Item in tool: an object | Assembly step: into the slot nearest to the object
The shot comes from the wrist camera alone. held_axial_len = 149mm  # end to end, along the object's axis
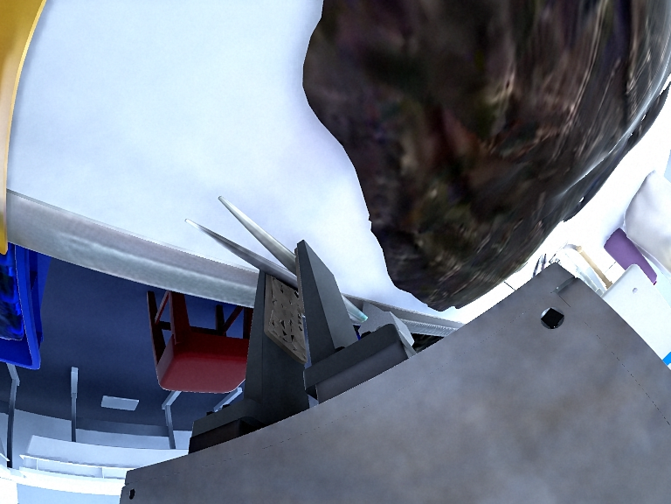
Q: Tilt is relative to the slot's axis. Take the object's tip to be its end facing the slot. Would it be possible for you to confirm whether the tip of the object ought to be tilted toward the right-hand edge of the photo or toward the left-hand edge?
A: It ought to be tilted toward the right-hand edge.
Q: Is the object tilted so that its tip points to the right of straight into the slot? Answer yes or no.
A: no
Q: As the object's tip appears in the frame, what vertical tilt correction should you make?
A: Tip tilted down
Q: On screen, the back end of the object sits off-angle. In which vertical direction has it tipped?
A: Down
